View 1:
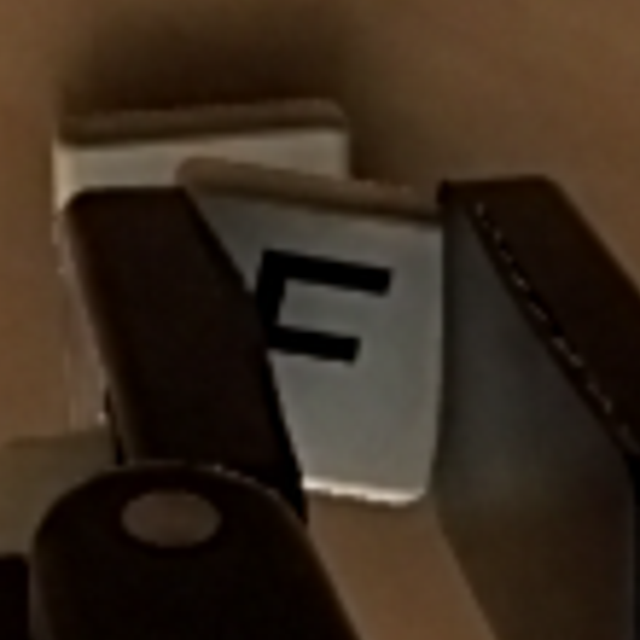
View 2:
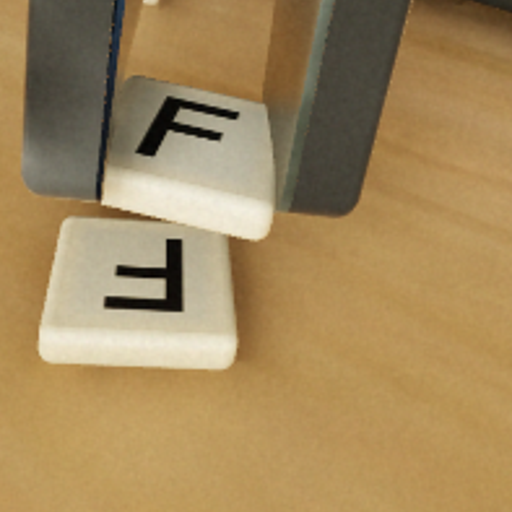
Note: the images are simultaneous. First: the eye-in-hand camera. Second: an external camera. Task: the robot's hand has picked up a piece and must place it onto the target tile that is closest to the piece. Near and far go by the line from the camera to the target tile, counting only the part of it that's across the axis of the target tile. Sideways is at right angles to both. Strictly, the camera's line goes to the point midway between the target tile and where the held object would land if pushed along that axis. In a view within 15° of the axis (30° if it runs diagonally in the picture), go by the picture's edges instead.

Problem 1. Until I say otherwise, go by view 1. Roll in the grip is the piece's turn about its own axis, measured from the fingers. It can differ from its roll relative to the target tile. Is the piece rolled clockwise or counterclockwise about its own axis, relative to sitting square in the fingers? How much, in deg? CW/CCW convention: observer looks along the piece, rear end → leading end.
clockwise, 12 degrees
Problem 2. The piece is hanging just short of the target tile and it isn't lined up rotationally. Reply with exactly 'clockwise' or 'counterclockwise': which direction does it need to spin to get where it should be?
counterclockwise
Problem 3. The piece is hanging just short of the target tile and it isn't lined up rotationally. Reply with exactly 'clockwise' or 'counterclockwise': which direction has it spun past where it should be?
clockwise
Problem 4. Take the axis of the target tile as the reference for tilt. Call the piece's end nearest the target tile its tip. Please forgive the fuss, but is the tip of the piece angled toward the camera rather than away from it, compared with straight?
Yes
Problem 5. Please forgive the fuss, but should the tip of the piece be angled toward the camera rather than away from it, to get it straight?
No
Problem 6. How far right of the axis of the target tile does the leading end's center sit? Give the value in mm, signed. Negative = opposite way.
3.6
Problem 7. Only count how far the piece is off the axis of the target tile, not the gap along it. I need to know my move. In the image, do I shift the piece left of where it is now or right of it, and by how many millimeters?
Left of it, 3.6 mm
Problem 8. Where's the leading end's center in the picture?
(295, 314)
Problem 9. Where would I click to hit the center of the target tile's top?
(209, 263)
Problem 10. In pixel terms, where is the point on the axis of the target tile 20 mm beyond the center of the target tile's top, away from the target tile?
(267, 402)
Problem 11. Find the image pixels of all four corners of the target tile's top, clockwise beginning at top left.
(55, 135), (354, 113), (360, 389), (69, 410)
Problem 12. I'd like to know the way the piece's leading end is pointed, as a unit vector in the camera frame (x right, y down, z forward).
[-0.03, -0.27, 0.96]
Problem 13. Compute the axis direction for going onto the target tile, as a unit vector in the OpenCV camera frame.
[-0.02, -0.24, 0.97]
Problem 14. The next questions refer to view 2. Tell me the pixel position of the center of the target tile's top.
(144, 271)
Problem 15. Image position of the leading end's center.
(187, 166)
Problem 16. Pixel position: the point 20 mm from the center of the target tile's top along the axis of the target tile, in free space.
(162, 102)
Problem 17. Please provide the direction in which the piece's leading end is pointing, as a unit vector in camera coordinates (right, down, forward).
[-0.15, 0.87, 0.47]
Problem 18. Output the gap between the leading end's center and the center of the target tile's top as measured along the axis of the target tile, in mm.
12.1 mm
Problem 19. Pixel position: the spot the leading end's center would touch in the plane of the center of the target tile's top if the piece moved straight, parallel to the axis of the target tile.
(174, 262)
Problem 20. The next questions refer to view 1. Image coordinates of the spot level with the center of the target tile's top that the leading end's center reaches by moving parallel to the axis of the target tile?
(258, 236)
